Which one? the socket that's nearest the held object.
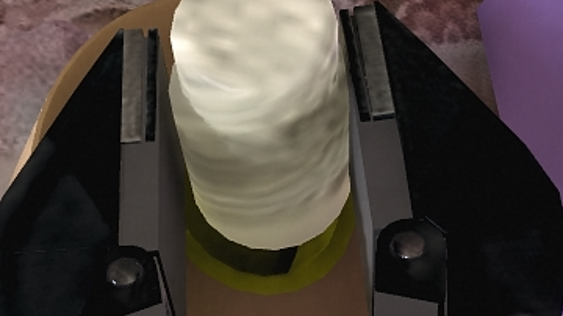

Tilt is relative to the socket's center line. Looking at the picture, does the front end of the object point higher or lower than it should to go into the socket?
lower
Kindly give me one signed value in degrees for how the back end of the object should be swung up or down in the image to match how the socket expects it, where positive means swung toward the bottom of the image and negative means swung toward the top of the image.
+7°
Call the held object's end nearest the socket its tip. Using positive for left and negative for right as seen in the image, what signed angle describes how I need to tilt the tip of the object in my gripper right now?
24°
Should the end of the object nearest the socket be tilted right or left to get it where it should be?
left
